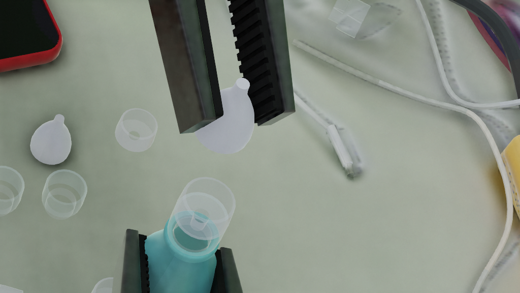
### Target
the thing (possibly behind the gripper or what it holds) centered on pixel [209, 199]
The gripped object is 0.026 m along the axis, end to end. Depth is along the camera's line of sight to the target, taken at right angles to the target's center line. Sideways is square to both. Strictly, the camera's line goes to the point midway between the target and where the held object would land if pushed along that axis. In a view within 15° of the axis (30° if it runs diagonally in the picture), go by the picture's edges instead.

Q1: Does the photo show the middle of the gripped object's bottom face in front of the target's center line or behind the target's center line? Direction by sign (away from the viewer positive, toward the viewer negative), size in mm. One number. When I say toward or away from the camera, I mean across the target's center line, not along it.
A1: 3.8
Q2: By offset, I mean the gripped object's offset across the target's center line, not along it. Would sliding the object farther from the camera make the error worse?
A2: Yes
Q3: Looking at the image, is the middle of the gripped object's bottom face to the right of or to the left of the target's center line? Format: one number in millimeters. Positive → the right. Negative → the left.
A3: -6.9
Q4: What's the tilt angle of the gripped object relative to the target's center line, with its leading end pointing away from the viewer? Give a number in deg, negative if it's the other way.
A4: 0
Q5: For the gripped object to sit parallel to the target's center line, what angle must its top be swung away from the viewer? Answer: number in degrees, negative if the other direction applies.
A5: 0
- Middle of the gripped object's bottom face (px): [221, 129]
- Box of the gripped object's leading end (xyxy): [192, 105, 249, 154]
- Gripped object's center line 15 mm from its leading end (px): [233, 103]
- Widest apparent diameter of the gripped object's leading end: 59 px
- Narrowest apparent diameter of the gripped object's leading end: 46 px
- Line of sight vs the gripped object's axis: 39°
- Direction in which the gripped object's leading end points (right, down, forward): [-0.28, 0.56, 0.78]
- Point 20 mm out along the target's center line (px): [225, 168]
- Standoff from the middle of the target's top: 32.8 mm
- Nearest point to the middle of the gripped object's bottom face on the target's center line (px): [235, 147]
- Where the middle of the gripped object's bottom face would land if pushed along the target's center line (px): [195, 182]
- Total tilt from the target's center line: 1°
